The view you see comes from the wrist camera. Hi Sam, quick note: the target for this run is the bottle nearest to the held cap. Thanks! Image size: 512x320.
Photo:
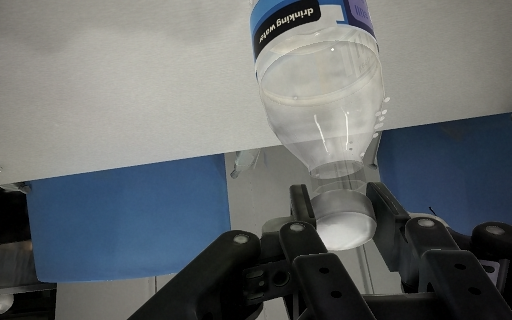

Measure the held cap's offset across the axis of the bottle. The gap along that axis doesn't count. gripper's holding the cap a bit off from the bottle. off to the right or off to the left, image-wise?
to the left
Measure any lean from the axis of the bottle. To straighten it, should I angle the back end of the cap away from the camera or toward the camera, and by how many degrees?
Away from the camera, 23.3 degrees
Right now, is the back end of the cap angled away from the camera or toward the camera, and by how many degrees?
Toward the camera, 23.3 degrees
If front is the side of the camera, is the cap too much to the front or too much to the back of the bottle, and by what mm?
Too much to the front, 4.9 mm.
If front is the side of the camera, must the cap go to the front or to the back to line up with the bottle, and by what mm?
To the back, 4.9 mm.
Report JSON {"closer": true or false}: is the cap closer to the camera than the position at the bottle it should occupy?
{"closer": true}
